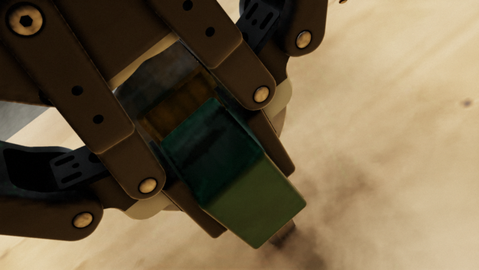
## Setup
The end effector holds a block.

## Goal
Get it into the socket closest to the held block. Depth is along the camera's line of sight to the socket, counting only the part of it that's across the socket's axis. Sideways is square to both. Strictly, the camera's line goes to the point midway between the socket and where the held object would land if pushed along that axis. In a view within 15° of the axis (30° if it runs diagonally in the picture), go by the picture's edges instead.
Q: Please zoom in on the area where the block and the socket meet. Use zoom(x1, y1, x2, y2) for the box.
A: zoom(40, 10, 300, 270)
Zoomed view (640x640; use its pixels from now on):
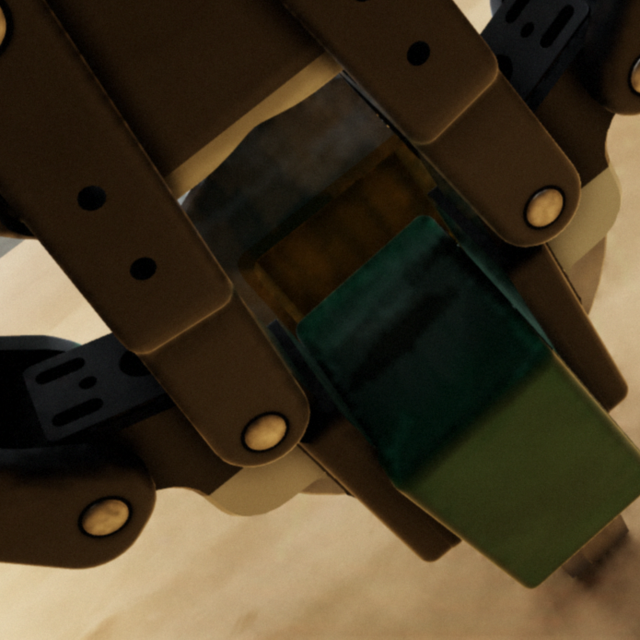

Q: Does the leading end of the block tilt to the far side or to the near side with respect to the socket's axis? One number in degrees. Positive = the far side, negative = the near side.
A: -5

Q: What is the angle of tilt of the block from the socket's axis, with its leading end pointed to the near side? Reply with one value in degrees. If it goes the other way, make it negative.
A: 5

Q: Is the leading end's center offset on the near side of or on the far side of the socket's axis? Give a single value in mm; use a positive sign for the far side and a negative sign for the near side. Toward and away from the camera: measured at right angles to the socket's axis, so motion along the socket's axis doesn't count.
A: 6.0

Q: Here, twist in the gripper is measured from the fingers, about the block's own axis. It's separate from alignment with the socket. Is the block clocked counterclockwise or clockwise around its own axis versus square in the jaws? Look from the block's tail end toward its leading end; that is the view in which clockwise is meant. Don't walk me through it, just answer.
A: Counterclockwise

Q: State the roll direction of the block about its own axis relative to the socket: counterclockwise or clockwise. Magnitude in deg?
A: 5° counterclockwise

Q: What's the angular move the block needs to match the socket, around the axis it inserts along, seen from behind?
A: 5 degrees clockwise
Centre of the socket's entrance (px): (399, 295)
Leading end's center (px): (422, 333)
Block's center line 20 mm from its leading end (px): (484, 412)
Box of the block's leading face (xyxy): [287, 205, 538, 442]
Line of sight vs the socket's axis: 38°
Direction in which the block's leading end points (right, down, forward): [-0.48, -0.54, 0.69]
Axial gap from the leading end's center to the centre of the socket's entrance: 3.2 mm
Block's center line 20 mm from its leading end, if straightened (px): (481, 403)
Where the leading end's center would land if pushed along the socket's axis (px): (414, 323)
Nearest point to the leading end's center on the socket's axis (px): (408, 305)
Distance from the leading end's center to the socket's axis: 6.1 mm
